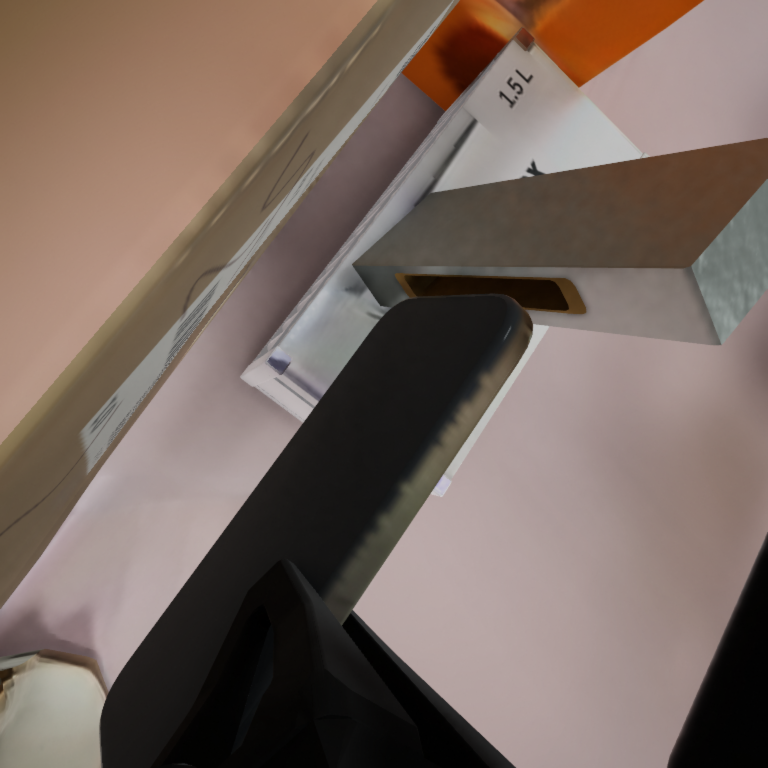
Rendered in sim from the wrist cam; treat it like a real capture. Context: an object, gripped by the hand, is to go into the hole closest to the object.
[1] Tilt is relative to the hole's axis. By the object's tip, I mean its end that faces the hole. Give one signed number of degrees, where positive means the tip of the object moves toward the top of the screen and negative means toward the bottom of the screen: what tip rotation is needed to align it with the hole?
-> -9

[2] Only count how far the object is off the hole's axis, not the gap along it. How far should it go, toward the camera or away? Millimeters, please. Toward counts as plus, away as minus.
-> -7 mm

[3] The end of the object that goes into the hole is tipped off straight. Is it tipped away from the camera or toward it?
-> toward

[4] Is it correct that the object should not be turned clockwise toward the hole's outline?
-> No
